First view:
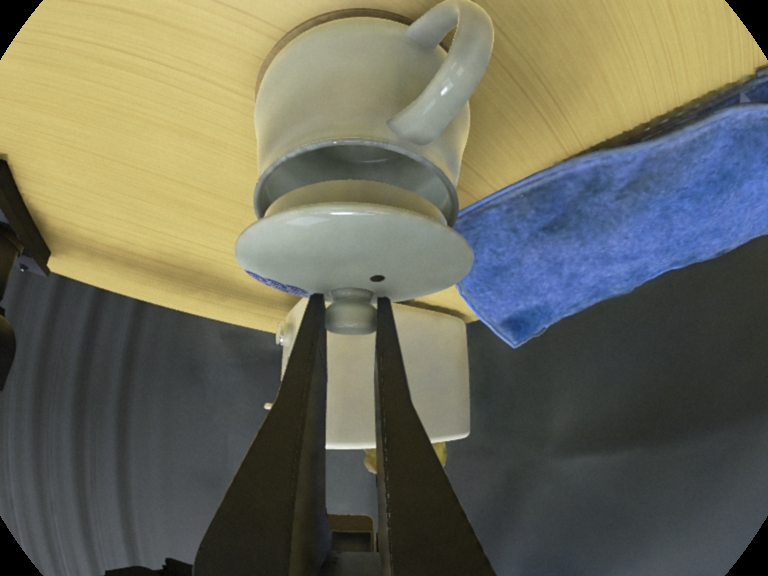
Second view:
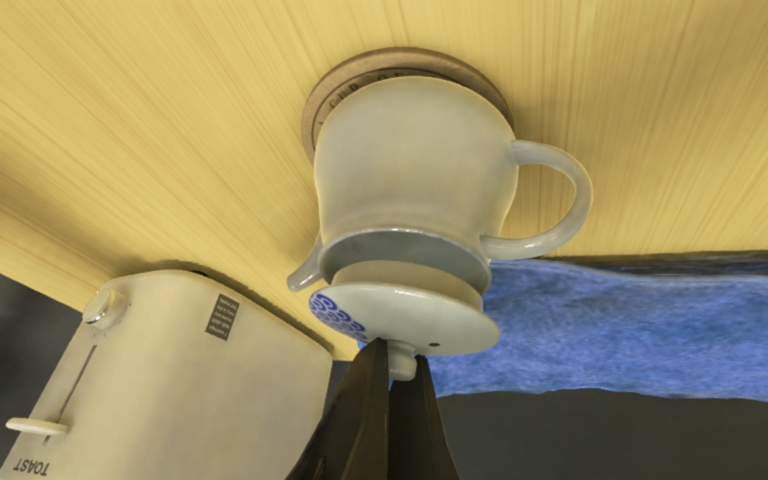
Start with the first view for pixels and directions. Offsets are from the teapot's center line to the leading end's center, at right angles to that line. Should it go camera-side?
No.
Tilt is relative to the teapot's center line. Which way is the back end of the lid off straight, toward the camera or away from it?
Away from the camera, by 5.5°.
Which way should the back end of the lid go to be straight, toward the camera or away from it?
Toward the camera, by 5.5°.
